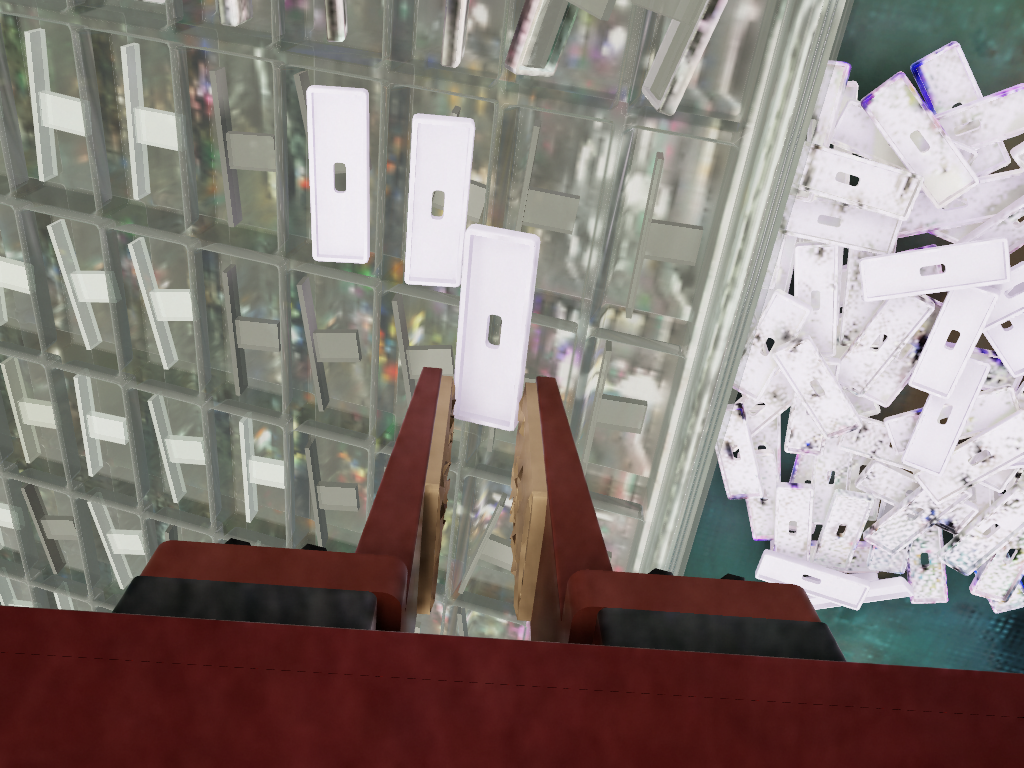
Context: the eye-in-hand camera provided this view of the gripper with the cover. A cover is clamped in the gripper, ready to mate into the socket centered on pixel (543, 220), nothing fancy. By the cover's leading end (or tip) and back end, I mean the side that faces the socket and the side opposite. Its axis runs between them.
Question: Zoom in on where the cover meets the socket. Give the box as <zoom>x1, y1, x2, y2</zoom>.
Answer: <zoom>280, 0, 840, 560</zoom>
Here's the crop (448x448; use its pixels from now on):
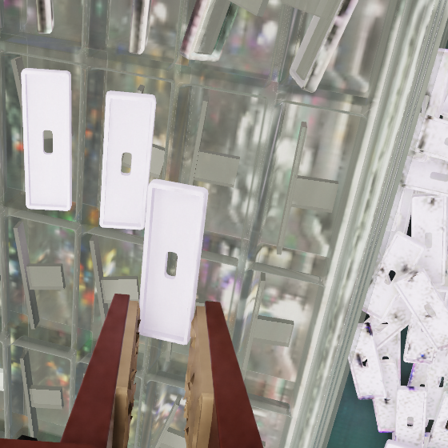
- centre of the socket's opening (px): x=210, y=176
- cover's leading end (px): x=172, y=262
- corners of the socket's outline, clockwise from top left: x=178, y=83, x=267, y=99, x=239, y=259, x=161, y=242
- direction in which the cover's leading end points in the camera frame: [0.26, -0.44, 0.86]
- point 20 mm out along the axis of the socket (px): x=190, y=203
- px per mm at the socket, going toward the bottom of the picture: 3.9
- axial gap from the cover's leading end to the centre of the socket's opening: 3.09 cm
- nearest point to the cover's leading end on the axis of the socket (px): x=177, y=221
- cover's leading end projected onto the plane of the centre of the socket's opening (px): x=206, y=212
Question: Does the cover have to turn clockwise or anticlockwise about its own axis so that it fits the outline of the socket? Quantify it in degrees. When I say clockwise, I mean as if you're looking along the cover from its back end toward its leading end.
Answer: clockwise, 1°
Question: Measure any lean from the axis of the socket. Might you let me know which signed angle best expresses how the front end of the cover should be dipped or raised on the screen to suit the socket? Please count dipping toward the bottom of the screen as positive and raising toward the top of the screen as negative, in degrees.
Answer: -2°
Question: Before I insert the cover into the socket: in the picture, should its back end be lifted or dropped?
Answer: Dropped
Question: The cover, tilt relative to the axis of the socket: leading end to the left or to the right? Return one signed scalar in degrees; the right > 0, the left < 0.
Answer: 0
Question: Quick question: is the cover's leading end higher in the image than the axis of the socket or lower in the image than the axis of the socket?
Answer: lower
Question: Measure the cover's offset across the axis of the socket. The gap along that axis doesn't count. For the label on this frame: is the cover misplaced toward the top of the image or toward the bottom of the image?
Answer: Bottom
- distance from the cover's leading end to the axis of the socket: 0.96 cm
